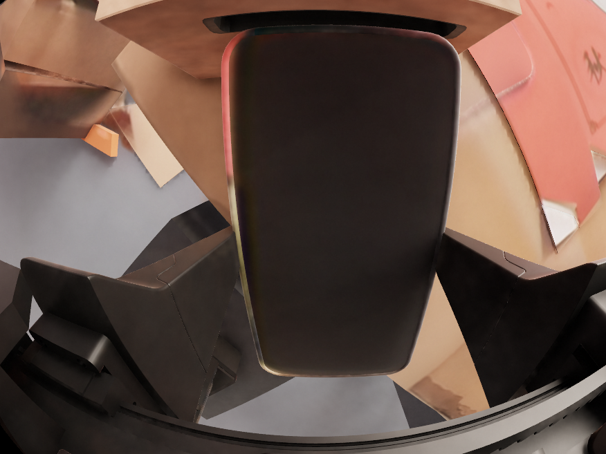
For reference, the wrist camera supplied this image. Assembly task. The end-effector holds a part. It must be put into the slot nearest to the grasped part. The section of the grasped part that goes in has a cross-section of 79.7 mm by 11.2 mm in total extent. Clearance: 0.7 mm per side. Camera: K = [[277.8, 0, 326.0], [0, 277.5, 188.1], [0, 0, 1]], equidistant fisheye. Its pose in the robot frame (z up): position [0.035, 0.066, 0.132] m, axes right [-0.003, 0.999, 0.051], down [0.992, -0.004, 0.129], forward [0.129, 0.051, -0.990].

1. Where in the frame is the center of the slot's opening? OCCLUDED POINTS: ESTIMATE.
(337, 19)

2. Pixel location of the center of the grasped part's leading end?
(343, 27)

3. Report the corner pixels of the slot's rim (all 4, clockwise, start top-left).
(210, 18), (459, 25), (444, 38), (222, 32)

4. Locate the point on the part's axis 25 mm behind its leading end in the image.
(342, 100)

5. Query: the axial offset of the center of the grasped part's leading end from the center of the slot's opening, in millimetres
2.7

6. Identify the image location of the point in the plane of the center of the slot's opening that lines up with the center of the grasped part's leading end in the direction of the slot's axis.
(343, 20)

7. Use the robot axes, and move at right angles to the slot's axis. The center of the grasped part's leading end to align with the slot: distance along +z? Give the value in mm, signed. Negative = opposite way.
0.1

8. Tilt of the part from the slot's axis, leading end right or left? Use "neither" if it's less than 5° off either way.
neither

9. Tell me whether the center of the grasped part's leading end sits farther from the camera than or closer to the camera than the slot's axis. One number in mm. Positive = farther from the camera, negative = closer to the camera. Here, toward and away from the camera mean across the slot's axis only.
0.2

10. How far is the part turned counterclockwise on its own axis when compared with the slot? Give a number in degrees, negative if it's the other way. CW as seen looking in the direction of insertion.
2

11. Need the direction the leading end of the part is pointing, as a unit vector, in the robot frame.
[-0.98, -0.01, 0.18]

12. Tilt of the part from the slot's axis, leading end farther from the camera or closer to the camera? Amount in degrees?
11° closer

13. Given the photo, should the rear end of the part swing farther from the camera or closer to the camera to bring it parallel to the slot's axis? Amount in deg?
11° closer

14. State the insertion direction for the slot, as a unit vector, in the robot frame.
[-1.00, 0.00, 0.00]
